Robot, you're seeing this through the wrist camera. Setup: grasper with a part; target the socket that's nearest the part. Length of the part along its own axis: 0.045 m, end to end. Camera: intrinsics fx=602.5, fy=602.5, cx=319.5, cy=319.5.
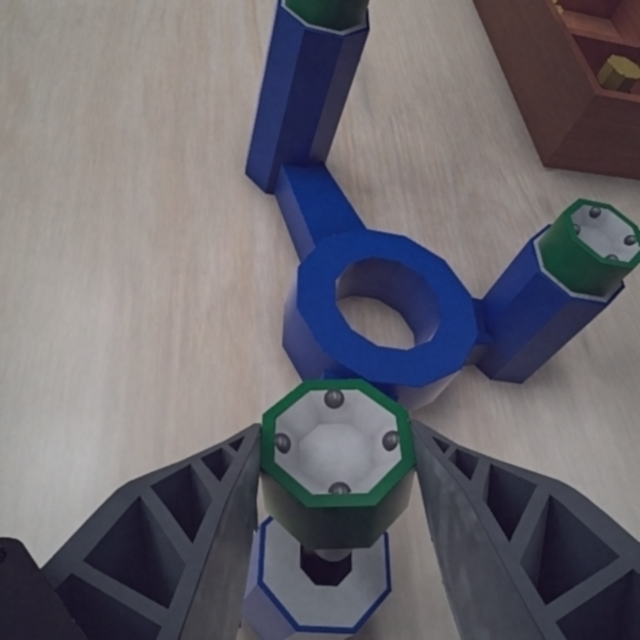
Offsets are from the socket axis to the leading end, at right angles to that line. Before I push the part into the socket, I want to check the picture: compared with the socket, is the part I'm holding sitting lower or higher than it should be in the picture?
higher
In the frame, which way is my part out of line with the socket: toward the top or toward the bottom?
top
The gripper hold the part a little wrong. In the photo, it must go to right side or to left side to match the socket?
Right side
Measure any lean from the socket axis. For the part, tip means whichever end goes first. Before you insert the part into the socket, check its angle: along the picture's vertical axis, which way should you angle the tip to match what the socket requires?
Up
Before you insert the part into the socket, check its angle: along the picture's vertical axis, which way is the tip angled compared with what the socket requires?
Down
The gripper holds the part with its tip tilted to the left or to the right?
The tip is tilted to the right.
